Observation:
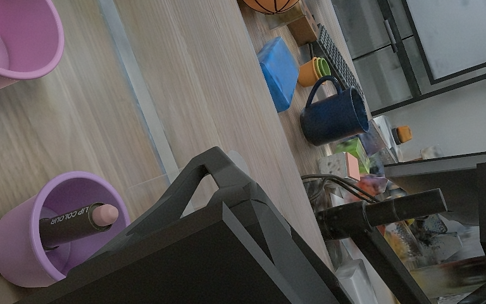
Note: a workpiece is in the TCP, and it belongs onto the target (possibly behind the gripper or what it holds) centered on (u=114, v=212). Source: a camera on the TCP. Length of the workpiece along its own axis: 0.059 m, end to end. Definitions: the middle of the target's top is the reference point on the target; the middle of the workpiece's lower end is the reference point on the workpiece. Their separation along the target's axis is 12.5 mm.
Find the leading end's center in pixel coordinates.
x=138, y=205
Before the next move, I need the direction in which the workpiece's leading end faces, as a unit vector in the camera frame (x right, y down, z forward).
[-0.84, 0.30, 0.45]
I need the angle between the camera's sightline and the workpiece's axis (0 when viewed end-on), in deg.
49 degrees
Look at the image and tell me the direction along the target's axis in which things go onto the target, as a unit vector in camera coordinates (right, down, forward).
[-0.83, 0.28, 0.49]
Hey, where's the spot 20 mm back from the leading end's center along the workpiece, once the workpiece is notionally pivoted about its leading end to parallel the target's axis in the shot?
x=169, y=195
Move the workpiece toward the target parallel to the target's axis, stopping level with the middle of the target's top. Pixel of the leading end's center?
x=121, y=210
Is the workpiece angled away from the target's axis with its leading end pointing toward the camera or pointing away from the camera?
Toward
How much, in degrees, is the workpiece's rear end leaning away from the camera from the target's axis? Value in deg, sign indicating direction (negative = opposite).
2
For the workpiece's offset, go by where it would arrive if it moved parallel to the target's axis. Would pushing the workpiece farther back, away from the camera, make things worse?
Yes
